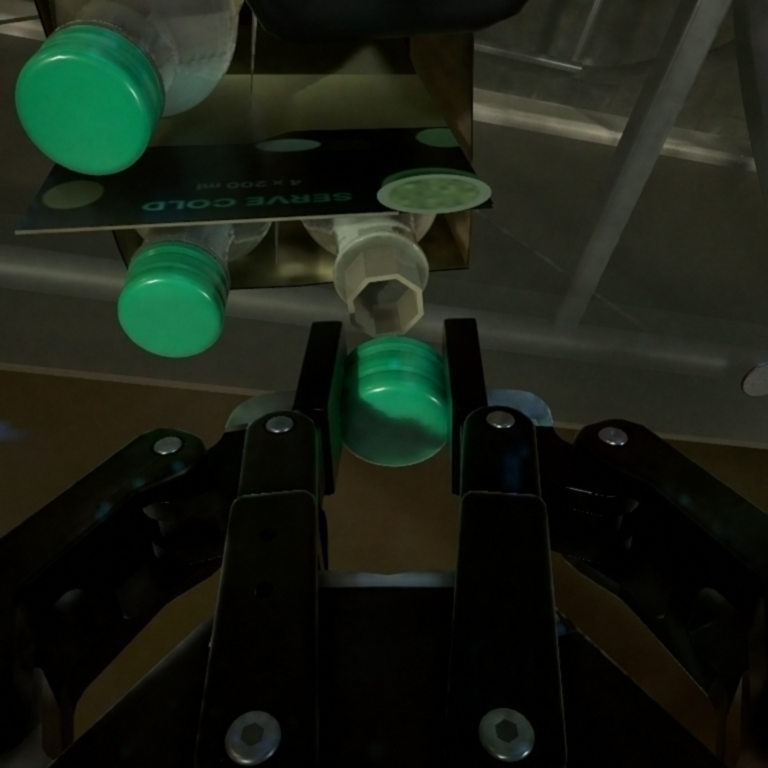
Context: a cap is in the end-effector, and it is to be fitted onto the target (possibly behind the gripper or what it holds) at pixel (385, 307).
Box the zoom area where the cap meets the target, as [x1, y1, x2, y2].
[290, 220, 520, 450]
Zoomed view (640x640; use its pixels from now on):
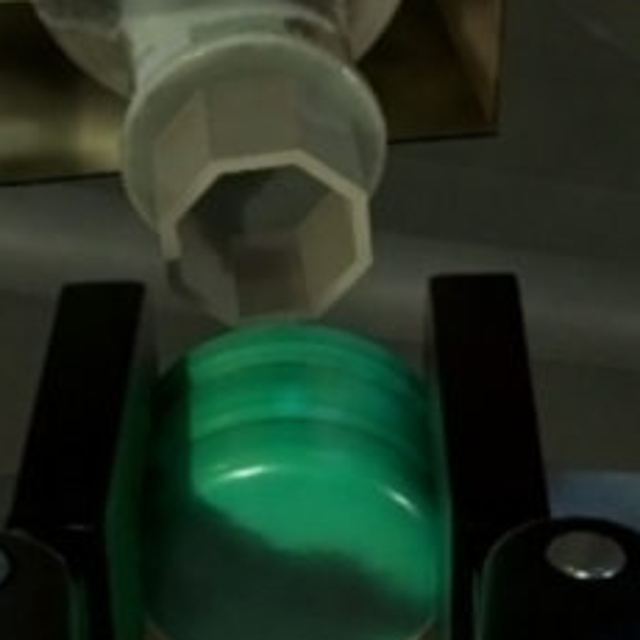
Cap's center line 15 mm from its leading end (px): (289, 570)

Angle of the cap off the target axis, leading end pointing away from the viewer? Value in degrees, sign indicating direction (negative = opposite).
+1
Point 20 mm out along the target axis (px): (288, 380)
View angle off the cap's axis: 41°

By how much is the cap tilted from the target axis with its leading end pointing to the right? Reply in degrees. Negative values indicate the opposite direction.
+6

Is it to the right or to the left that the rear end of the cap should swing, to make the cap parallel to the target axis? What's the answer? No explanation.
Right

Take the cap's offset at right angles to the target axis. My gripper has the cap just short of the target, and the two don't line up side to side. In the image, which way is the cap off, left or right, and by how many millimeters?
Left, 0.7 mm
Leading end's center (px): (289, 442)
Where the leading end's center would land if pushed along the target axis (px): (263, 269)
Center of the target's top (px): (266, 242)
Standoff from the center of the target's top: 24.6 mm

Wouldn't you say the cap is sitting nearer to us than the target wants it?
No

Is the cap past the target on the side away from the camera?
Yes
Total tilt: 6°
